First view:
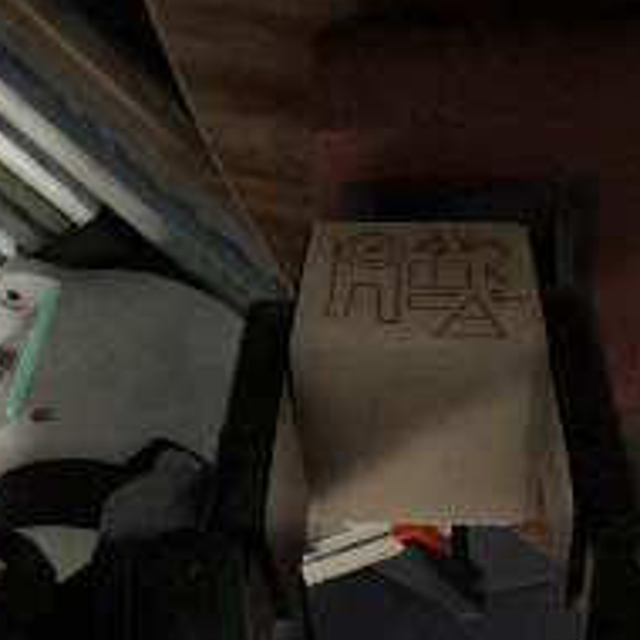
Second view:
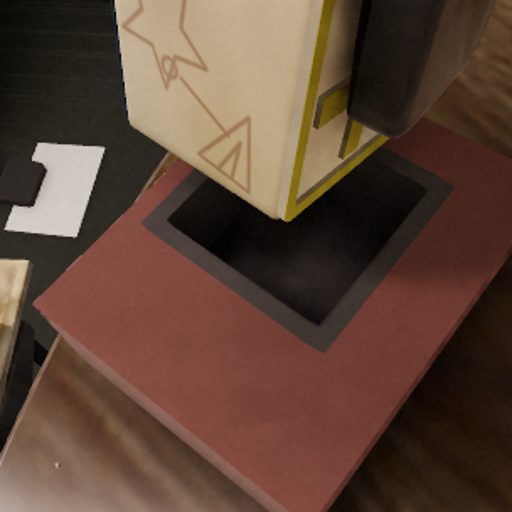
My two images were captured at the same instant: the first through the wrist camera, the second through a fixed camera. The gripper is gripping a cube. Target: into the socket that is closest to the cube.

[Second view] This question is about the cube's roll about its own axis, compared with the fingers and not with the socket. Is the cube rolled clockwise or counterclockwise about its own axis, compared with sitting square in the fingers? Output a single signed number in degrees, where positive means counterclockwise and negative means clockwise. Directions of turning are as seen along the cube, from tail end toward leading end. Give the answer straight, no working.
-2

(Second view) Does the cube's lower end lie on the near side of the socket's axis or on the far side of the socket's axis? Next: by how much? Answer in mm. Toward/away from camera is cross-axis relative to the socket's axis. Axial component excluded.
Far side, 6.8 mm

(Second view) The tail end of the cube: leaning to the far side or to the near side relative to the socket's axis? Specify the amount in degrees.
Far side, 12 degrees

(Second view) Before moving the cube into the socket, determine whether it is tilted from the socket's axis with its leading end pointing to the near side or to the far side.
Near side

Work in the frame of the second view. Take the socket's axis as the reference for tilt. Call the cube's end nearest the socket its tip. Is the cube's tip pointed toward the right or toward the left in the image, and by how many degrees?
Toward the left, 9°

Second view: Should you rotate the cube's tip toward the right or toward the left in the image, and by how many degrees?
Toward the right, 9°
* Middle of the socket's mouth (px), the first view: [471, 268]
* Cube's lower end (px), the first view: [419, 308]
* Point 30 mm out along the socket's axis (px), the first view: [482, 425]
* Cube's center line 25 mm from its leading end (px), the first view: [419, 414]
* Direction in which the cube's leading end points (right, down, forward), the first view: [0.03, -0.44, 0.90]
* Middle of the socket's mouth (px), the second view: [296, 205]
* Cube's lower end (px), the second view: [262, 130]
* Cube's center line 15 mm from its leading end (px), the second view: [276, 30]
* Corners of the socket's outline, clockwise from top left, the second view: [277, 106], [431, 186], [318, 326], [162, 223]
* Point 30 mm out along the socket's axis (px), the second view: [301, 44]
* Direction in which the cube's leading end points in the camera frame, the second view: [-0.08, 0.57, 0.82]
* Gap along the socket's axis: 10.0 mm
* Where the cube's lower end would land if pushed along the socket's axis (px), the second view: [264, 173]
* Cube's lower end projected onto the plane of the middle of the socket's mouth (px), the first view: [418, 260]
